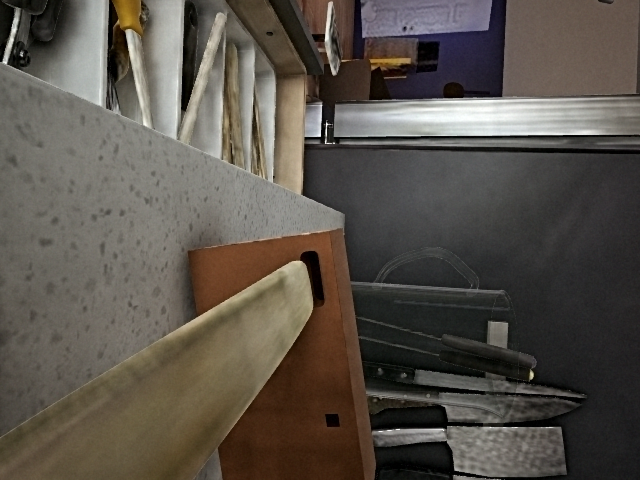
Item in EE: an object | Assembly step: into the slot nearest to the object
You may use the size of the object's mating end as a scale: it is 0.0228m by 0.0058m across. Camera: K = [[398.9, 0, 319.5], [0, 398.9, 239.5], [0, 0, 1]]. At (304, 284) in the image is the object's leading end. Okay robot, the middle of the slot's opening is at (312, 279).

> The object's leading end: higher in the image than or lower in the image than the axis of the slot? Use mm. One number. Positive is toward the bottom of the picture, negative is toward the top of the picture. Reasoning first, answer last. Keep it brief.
Leading end at (304, 284), slot at (312, 279)
Gap along the axis ≈ 16.0 mm
Pushed straight in, it lands at (313, 278)
Its miss has a component of 1.4 px toward the top of the picture
Scale that way ≈ 2.23 px/mm
Offset = 1.4 / 2.23 = 0.6 mm
So: -0.6

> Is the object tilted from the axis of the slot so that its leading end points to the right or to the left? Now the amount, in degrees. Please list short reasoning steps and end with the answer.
Leading end at (304, 284)
50 mm back along its center line: (264, 323)
If it were straight, that would be at (262, 314)
The difference has a component of 2.2 px to the right
At about 3.37 px/mm, that's 2.2 / 3.37 = 0.7 mm
Its back end leans asin(0.7 / 50) = 1° that way, so its leading end points to the left
So: left, 1 deg

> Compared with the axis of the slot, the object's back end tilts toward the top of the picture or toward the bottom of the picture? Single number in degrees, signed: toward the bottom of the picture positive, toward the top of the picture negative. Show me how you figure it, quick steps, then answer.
Leading end at (304, 284)
50 mm back along its center line: (264, 323)
If it were straight, that would be at (262, 314)
The difference has a component of 8.7 px toward the bottom of the picture
At about 3.48 px/mm, that's 8.7 / 3.48 = 2.5 mm
Its back end leans asin(2.5 / 50) = 3° that way, so its leading end points toward the top of the picture
So: 3

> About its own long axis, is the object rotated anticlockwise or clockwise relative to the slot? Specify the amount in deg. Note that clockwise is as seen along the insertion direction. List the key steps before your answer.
Across its leading end, its midline runs from (301, 265) to (308, 303)
Matched to the slot, that would run from (301, 265) to (307, 303)
So it's rolled about 2° anticlockwise
So: anticlockwise, 2 deg

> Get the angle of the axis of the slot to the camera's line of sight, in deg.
16 deg
